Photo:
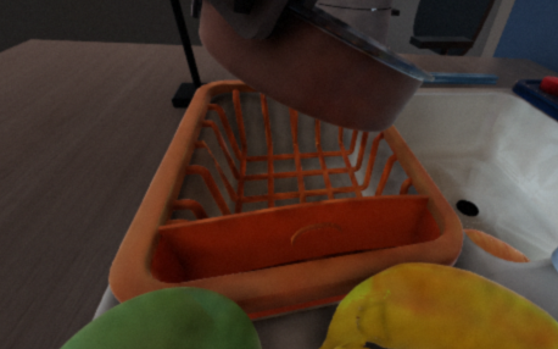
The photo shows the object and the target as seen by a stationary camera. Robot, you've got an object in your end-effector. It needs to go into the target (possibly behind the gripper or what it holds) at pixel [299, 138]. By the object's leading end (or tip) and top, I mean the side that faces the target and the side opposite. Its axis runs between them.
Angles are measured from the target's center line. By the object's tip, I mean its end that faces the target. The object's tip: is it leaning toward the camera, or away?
toward
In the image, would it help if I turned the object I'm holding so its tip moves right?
Yes
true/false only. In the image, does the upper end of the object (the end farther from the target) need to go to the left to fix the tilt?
true
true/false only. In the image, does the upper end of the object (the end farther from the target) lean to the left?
false
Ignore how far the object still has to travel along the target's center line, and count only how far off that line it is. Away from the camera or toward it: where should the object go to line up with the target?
Toward it
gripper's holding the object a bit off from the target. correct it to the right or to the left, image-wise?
to the left
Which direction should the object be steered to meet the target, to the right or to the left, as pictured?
It should be steered to the left.
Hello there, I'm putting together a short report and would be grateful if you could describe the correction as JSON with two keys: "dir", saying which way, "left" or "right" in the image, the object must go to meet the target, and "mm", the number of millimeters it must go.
{"dir": "left", "mm": 4}
